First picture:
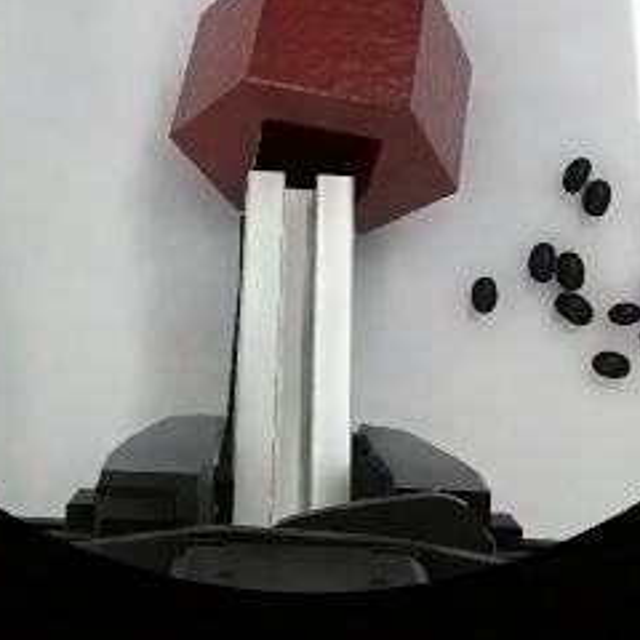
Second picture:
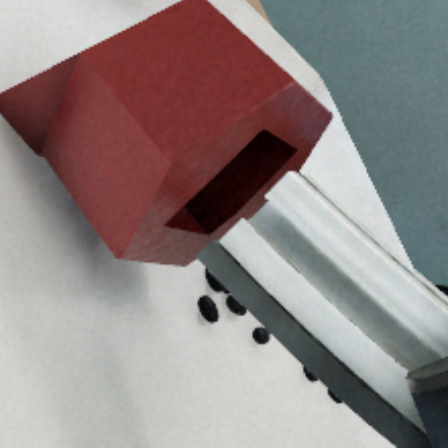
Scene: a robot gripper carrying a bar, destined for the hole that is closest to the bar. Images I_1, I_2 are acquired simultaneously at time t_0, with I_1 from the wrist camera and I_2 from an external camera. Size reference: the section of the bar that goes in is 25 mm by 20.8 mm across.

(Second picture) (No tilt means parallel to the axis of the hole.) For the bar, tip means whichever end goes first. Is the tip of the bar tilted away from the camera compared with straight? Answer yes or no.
no
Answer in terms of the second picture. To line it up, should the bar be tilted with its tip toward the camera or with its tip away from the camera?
Tilt it 8° with its tip away from the camera.
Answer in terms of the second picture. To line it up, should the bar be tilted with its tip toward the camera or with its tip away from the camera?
Tilt it 8° with its tip away from the camera.
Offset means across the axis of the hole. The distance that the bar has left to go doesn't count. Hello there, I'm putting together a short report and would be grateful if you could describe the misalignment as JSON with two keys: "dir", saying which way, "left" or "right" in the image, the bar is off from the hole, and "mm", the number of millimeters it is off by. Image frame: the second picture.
{"dir": "left", "mm": 0.9}
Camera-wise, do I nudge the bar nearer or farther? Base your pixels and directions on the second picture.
farther
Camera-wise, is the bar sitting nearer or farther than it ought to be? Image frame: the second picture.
nearer
